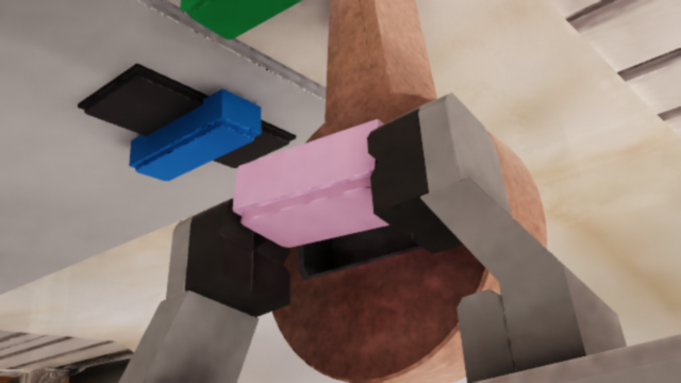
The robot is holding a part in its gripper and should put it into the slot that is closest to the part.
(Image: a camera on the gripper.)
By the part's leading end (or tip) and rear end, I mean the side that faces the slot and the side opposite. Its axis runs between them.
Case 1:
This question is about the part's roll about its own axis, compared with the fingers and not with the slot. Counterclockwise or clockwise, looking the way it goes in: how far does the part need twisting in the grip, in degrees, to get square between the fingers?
counterclockwise, 9 degrees

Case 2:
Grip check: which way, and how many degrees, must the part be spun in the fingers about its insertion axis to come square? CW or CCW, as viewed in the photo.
CCW 9°

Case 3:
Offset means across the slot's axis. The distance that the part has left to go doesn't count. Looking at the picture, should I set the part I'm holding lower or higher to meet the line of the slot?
lower

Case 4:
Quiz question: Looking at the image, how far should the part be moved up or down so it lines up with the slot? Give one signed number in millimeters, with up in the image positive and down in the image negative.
-3.1 mm

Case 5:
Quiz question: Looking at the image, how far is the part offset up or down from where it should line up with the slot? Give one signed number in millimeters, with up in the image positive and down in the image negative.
+3.1 mm

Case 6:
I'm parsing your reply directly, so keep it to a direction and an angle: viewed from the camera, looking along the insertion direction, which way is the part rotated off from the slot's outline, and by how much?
clockwise 2°

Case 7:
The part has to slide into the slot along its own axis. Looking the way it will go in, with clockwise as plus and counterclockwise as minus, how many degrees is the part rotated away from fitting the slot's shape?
+2°

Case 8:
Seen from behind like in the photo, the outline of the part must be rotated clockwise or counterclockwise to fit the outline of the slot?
counterclockwise

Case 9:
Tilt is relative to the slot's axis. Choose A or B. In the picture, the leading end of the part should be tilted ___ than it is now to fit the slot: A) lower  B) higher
B

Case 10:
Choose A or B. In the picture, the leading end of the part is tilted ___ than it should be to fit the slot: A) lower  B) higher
A

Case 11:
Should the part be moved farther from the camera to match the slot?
Yes
